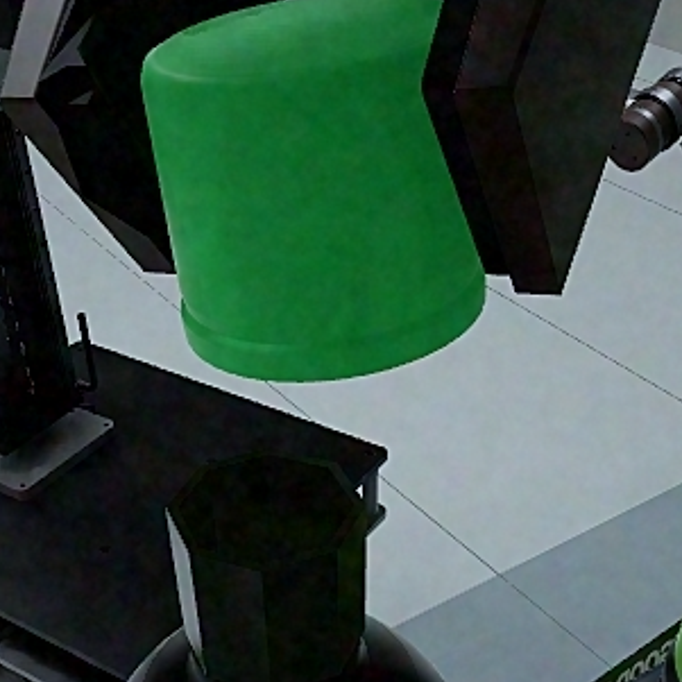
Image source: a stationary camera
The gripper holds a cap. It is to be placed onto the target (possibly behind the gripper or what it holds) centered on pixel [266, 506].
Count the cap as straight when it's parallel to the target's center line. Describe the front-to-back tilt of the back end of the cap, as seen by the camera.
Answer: Leaning away from the camera
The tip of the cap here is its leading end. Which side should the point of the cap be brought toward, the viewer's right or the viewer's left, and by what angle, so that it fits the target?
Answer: The viewer's left, 5°
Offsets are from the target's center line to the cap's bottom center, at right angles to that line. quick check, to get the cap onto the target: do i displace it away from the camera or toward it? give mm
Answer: away from the camera, 6.0 mm
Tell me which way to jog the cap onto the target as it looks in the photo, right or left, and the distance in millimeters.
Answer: Left, 8.6 millimeters
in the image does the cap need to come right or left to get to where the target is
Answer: left
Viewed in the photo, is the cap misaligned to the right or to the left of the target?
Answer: Right
